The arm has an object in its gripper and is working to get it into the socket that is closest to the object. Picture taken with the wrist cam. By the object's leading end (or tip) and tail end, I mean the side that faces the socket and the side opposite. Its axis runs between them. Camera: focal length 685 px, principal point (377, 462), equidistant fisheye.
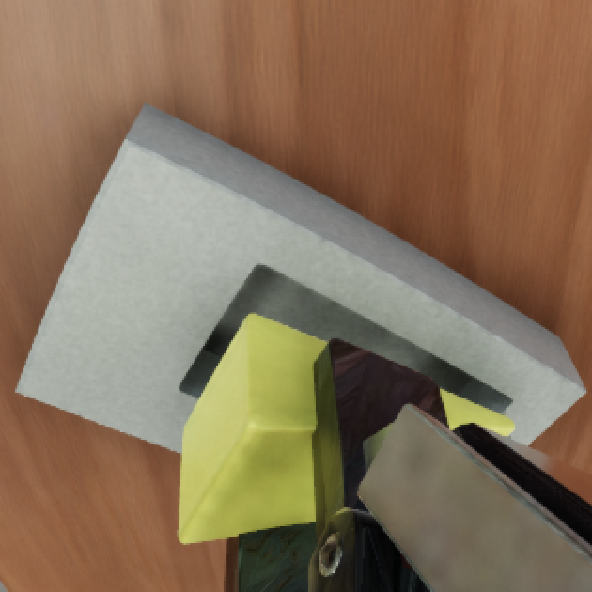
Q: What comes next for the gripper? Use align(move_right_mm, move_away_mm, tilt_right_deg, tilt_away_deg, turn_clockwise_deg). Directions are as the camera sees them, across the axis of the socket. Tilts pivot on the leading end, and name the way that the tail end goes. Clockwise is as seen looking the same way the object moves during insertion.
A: align(0.5, 0.7, -2, -2, 3)
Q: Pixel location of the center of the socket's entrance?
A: (353, 391)
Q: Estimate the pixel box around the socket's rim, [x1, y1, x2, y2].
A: [176, 262, 517, 487]
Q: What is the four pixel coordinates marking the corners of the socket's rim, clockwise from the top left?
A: (257, 262), (517, 397), (423, 487), (176, 389)
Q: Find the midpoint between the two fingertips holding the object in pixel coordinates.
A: (325, 432)
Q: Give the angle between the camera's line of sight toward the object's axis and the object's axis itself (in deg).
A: 45.8°
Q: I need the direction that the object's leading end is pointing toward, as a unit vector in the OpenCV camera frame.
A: [-0.16, -0.75, 0.65]
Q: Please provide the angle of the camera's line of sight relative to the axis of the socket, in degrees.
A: 41.6°
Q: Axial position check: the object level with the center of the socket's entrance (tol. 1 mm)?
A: no
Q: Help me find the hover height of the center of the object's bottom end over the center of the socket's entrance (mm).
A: 8.8 mm
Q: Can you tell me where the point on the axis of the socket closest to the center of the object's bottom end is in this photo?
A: (358, 421)
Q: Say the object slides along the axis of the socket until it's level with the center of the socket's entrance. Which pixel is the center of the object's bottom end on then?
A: (351, 389)
